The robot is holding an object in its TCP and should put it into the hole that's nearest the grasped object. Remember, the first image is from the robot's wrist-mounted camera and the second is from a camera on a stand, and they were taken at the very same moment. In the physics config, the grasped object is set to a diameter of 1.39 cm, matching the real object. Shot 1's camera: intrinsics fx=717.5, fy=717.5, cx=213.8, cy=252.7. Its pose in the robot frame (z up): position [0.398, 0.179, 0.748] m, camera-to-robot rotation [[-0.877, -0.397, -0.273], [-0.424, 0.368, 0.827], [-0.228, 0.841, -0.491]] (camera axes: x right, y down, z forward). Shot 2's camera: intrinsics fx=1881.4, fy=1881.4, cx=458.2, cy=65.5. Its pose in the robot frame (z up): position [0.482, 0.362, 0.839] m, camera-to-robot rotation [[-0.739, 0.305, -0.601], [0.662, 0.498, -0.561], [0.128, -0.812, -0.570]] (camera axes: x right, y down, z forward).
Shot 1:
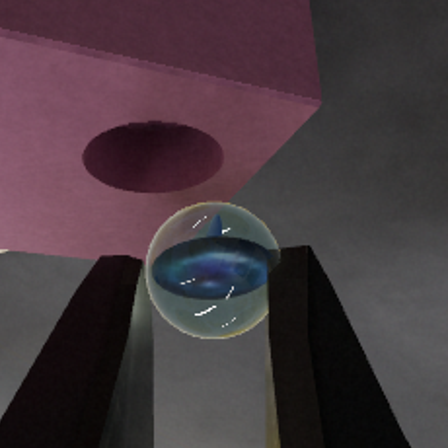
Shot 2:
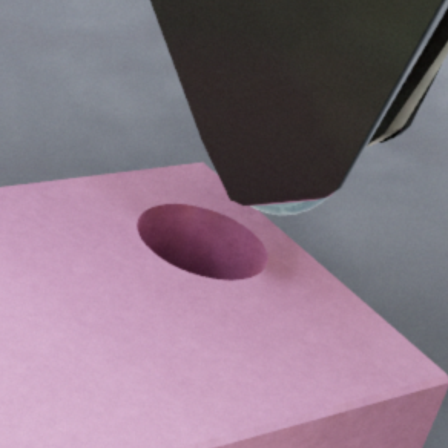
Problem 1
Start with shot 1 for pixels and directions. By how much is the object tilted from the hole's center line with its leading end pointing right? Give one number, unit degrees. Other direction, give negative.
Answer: 0.0

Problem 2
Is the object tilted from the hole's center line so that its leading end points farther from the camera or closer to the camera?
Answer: farther

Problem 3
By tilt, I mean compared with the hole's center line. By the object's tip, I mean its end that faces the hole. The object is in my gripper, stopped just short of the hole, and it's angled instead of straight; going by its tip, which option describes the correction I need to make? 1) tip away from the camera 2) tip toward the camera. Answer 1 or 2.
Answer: 2

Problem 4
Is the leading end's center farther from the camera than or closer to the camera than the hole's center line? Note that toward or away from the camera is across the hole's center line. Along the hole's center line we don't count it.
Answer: farther

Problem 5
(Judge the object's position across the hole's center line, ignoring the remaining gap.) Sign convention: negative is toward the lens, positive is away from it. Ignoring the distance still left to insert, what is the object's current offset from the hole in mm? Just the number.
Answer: 4.2
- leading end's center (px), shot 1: (210, 214)
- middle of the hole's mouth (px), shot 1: (153, 160)
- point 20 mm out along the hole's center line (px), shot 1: (158, 348)
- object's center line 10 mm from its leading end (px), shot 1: (215, 296)
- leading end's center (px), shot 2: (272, 208)
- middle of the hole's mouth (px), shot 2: (203, 241)
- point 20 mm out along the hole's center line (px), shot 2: (261, 79)
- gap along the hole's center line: 0.0044 m
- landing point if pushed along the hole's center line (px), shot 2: (260, 241)
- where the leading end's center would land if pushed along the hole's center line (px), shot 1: (208, 178)

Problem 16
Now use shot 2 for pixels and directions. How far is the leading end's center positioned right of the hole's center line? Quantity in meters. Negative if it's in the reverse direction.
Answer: 0.0058

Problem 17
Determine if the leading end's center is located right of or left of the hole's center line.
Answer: right
